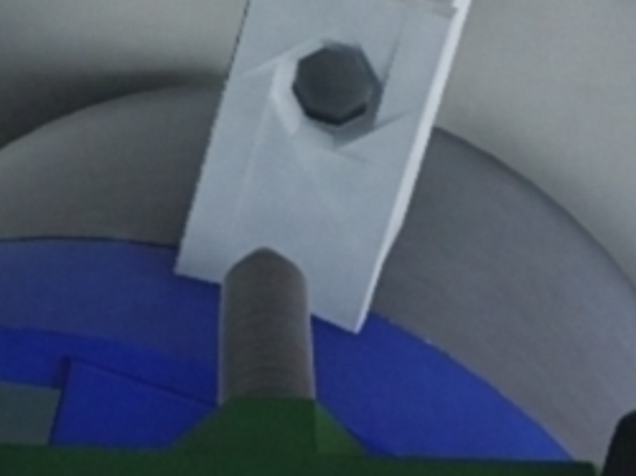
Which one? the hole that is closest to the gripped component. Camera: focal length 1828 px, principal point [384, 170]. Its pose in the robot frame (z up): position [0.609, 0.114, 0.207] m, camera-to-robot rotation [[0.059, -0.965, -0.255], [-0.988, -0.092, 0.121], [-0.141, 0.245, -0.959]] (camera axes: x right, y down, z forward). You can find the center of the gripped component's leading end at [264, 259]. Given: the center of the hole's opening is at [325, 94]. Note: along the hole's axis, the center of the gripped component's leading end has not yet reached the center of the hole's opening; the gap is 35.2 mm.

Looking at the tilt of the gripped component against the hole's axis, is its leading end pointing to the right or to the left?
Left

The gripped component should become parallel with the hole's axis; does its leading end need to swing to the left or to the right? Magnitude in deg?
12° right

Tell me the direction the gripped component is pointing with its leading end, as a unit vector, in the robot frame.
[0.17, 0.22, -0.96]

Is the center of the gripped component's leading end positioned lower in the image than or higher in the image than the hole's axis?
Lower

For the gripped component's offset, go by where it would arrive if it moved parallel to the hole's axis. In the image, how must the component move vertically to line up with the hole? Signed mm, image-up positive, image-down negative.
+4.5 mm

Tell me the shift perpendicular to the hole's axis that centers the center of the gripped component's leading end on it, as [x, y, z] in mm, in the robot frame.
[4.4, 2.0, 0.0]

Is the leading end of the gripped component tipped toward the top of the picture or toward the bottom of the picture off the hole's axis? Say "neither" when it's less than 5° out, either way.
Up

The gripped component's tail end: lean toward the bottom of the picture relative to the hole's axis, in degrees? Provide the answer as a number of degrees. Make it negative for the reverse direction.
10

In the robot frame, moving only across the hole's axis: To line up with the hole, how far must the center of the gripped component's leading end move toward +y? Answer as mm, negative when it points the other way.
2.0

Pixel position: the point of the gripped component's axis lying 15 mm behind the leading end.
[266, 368]

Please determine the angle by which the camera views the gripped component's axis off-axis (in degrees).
28

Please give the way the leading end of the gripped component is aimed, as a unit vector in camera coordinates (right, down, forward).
[-0.07, -0.42, 0.91]

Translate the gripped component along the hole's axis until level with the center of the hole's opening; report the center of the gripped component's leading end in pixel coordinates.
[344, 144]

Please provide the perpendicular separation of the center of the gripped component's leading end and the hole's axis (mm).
4.8
